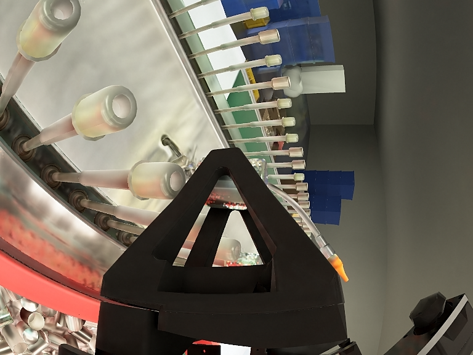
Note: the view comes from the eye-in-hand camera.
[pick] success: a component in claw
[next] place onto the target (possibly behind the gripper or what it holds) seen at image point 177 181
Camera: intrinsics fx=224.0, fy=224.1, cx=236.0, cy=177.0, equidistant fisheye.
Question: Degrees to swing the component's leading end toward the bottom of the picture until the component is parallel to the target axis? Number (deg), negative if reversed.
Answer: -0.1
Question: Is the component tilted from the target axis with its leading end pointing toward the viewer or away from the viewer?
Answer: Toward
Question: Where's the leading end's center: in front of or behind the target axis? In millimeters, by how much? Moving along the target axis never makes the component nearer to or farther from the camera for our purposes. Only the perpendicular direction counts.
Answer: 5.5 mm behind
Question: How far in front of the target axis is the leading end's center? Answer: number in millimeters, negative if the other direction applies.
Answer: -5.5
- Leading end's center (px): [203, 182]
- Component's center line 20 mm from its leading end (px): [241, 183]
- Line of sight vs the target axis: 49.6°
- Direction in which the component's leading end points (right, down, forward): [-0.98, -0.04, 0.20]
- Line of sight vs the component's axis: 69.7°
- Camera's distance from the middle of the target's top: 12.1 cm
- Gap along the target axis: 13.3 mm
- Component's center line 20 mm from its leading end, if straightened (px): [238, 183]
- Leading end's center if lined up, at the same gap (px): [197, 182]
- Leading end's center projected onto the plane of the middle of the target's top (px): [183, 181]
